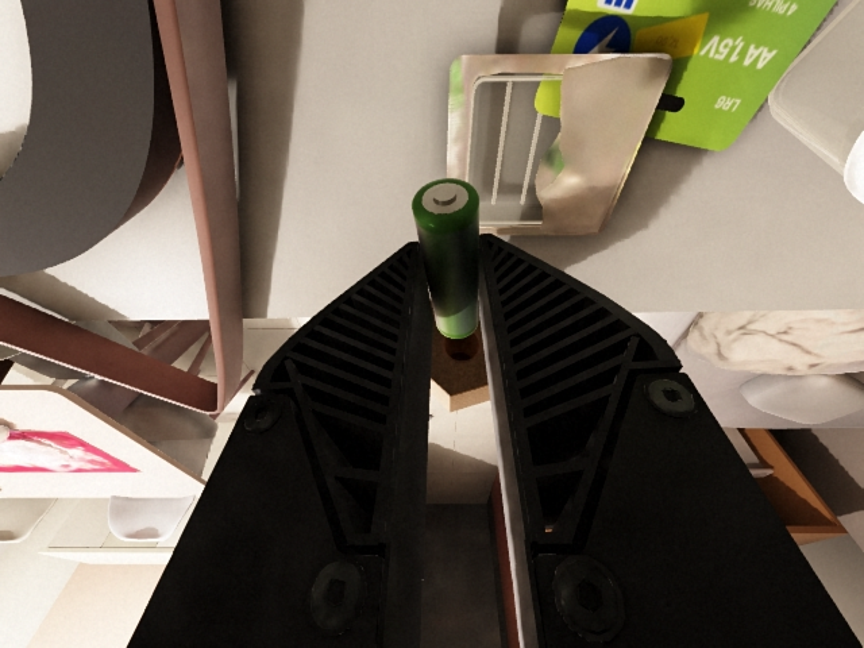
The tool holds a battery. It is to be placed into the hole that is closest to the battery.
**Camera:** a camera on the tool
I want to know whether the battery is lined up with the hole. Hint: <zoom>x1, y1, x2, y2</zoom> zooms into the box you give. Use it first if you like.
<zoom>370, 200, 640, 470</zoom>
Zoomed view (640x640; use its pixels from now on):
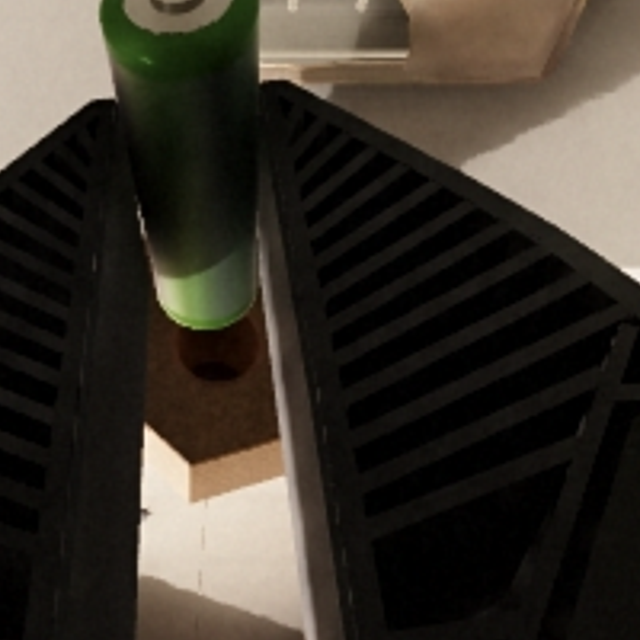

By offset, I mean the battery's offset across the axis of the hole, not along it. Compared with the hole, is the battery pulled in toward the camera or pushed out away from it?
Pulled in

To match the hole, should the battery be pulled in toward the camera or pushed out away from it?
Pushed out

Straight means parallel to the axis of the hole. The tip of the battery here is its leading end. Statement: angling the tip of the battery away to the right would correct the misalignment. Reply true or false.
false

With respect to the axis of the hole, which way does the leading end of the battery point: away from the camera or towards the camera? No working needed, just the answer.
towards

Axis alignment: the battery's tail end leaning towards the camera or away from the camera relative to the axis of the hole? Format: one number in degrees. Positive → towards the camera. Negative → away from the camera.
-5

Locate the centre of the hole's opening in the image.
(217, 342)

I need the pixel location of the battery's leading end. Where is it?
(207, 289)

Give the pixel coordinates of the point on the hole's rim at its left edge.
(176, 340)

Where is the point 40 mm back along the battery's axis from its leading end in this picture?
(185, 75)

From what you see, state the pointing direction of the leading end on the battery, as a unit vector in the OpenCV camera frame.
[0.12, 0.51, 0.85]

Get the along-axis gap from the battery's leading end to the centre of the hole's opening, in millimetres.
33.7 mm

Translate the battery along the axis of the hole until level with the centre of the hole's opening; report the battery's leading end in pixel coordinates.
(204, 370)

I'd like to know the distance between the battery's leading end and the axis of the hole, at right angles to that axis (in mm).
5.9 mm
